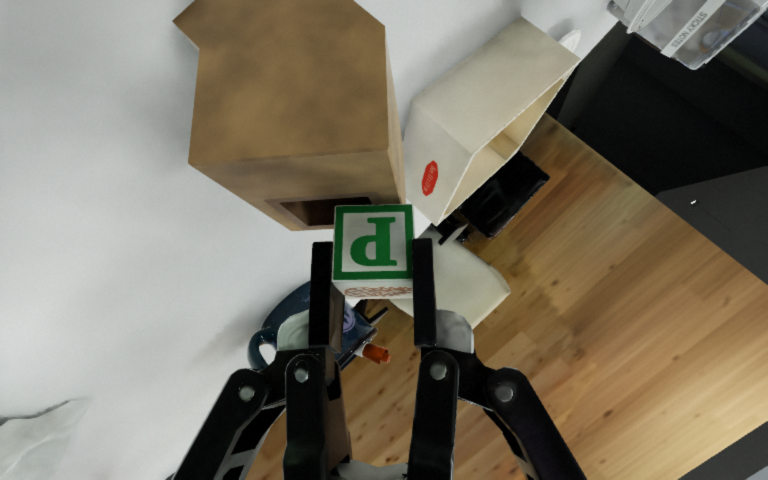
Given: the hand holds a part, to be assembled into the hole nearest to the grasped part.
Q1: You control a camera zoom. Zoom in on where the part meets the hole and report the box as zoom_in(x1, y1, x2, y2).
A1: zoom_in(190, 90, 490, 390)
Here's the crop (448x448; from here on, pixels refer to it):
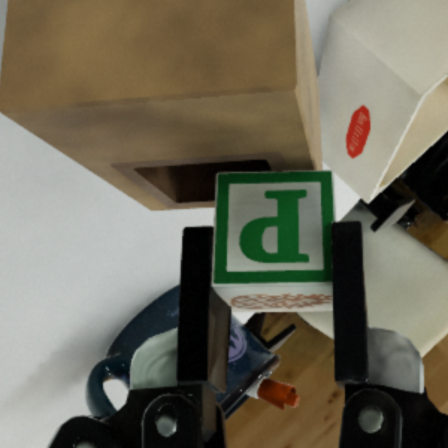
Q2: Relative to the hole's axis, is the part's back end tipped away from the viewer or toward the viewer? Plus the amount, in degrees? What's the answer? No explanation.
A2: toward, 8 deg
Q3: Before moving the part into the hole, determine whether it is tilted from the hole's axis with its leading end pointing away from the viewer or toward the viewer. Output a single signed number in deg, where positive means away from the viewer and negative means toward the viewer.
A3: 8
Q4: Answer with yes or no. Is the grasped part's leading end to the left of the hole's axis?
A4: no
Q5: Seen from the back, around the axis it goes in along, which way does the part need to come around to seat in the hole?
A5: Counterclockwise
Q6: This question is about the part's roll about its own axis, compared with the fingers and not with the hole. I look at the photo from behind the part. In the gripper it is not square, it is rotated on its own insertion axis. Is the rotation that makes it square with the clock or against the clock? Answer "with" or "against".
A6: against
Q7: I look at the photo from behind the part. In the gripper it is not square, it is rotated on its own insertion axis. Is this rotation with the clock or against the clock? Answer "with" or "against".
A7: with
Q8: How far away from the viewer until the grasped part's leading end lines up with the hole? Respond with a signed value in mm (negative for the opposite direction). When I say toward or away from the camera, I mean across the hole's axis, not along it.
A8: -1.1
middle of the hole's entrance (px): x=215, y=183
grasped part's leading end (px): x=277, y=194
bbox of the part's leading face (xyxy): [215, 168, 334, 216]
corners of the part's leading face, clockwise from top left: x=215, y=171, x=334, y=168, x=329, y=213, x=230, y=216
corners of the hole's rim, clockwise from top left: x=131, y=168, x=266, y=158, x=284, y=196, x=176, y=203
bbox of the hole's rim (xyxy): [131, 158, 284, 203]
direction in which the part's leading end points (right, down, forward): [-0.01, -0.93, 0.37]
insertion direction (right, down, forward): [-0.03, -0.97, 0.22]
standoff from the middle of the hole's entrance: 2.7 mm
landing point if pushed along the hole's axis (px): x=277, y=184
